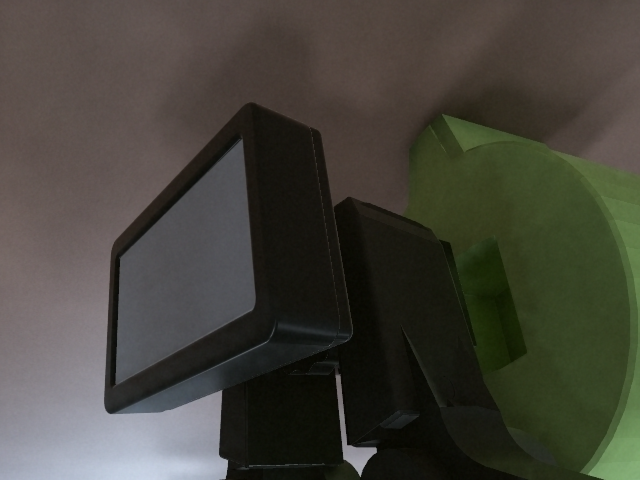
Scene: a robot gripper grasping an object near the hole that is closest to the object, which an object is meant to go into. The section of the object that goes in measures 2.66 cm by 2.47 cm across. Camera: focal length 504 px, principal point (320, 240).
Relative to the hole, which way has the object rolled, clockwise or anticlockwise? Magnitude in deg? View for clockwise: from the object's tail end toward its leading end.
clockwise, 1.5°

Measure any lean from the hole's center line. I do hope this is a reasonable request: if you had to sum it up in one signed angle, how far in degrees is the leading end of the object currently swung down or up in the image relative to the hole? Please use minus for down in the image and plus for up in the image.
-1.7°

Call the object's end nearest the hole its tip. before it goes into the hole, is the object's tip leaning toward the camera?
no

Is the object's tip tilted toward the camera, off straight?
No.

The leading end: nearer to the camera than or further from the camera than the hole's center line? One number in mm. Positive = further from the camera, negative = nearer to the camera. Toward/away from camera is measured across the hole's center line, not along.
7.3

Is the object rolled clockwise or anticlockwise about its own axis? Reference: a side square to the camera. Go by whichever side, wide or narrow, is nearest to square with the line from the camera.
anticlockwise

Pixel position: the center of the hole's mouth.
(463, 315)

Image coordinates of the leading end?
(414, 311)

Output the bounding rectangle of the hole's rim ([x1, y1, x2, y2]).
[416, 230, 529, 393]

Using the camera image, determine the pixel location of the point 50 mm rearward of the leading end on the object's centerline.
(219, 282)

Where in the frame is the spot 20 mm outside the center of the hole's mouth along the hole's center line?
(385, 307)

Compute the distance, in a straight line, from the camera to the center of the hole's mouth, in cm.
11.6 cm

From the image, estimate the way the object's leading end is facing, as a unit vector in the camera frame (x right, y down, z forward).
[0.76, 0.18, 0.63]

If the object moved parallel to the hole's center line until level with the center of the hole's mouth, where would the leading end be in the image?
(442, 313)

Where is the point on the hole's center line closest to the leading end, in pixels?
(434, 312)

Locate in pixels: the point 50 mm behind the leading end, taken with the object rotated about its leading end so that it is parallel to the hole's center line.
(190, 289)
